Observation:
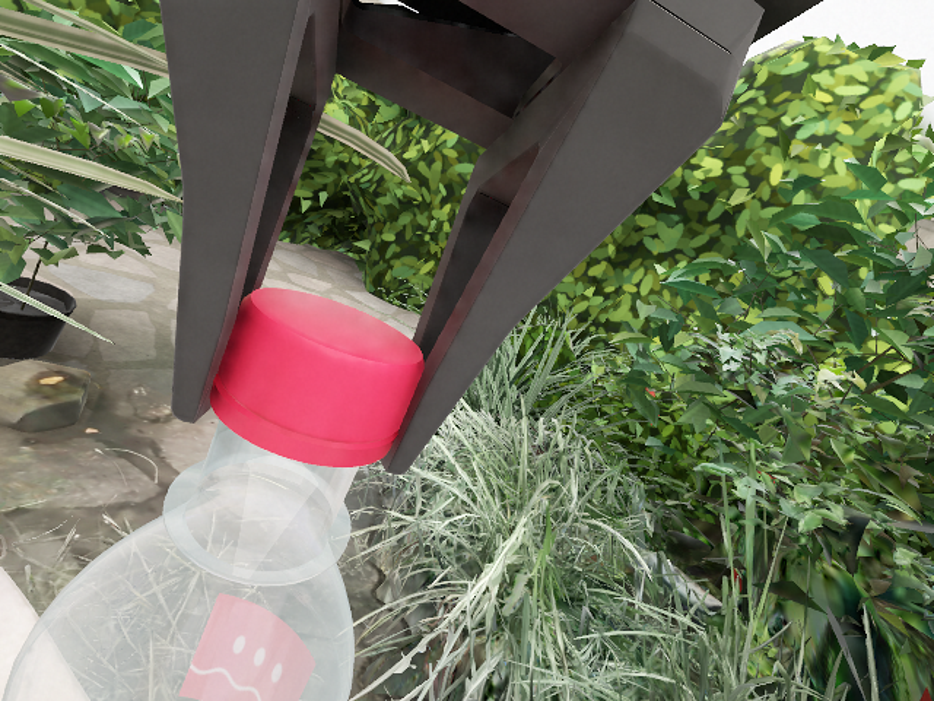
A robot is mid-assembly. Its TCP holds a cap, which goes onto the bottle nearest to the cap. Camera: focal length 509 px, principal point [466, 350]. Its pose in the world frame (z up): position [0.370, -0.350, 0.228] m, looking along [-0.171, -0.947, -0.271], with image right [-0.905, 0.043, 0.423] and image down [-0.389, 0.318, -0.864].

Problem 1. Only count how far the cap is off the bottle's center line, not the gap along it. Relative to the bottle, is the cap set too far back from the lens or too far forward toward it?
Too far back from the lens, 1 mm.
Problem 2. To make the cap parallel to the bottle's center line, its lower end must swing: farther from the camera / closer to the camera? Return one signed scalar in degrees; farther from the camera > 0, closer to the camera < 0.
+4
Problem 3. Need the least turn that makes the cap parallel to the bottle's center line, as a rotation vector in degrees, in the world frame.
[-4, -1, 0]
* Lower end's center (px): [306, 414]
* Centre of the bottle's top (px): [293, 439]
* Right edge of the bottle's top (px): [361, 461]
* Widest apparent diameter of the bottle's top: 148 px
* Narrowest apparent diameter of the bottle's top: 79 px
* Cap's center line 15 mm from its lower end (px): [336, 338]
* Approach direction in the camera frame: [-0.42, 0.86, 0.27]
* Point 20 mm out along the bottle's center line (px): [333, 340]
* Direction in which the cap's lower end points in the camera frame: [-0.40, 0.89, 0.21]
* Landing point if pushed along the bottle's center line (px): [297, 437]
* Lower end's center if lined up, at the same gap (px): [303, 416]
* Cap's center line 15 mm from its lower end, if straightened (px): [336, 340]
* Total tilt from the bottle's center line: 4 degrees
